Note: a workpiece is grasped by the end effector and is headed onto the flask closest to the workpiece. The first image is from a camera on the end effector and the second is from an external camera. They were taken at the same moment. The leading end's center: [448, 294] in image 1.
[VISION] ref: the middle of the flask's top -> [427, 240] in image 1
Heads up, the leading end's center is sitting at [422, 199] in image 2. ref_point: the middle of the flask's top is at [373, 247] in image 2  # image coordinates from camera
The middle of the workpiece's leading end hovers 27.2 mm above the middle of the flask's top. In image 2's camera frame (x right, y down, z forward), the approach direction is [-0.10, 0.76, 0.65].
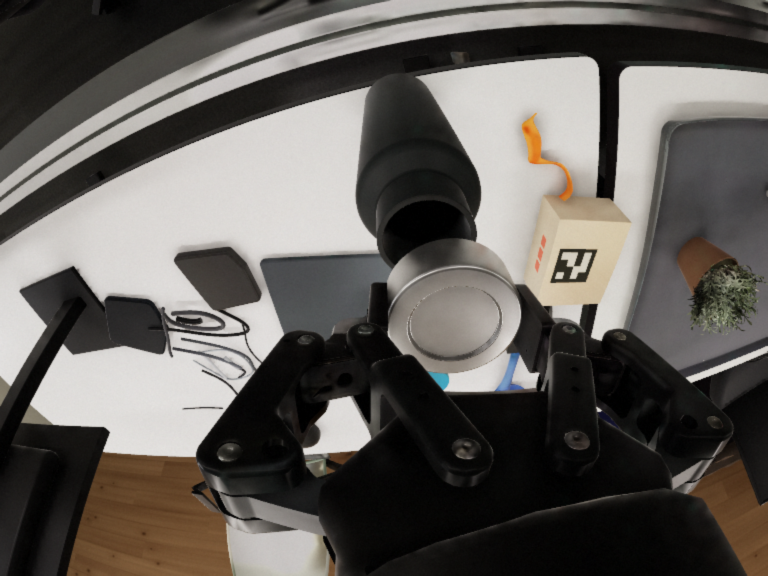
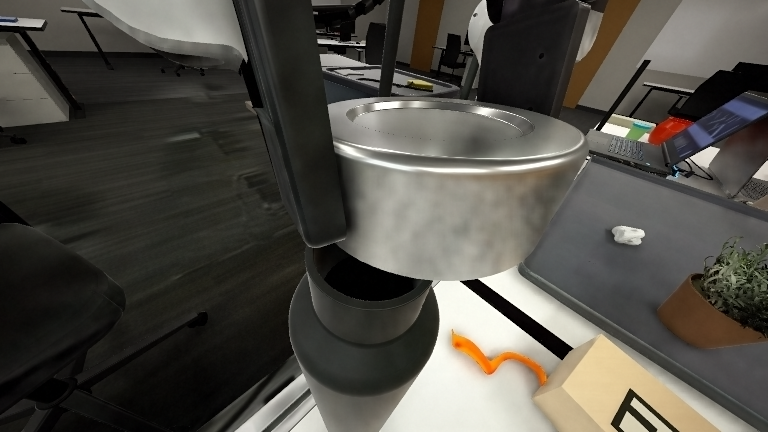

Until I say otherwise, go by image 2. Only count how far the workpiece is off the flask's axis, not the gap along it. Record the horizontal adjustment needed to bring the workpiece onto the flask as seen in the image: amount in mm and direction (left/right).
12.6 mm left
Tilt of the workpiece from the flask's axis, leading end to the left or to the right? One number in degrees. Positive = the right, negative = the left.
+5
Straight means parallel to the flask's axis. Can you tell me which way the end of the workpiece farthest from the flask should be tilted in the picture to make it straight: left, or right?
Right
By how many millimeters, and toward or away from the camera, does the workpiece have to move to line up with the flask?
3.5 mm away from the camera.
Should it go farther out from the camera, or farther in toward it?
Farther out from the camera, 3.5 mm.
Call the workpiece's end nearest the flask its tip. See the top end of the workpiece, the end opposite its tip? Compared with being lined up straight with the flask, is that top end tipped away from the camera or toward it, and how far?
Away from the camera, 4 degrees.
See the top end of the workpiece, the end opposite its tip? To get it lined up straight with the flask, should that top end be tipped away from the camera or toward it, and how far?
Toward the camera, 4 degrees.
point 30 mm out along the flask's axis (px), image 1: [434, 280]
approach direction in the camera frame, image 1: [-0.02, -0.65, 0.76]
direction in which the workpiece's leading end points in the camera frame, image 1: [0.00, -0.56, 0.83]
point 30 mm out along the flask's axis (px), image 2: [380, 176]
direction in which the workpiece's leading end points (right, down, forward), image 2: [-0.03, 0.82, 0.58]
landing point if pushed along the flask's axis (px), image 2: [405, 260]
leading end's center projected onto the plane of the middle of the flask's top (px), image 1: [440, 258]
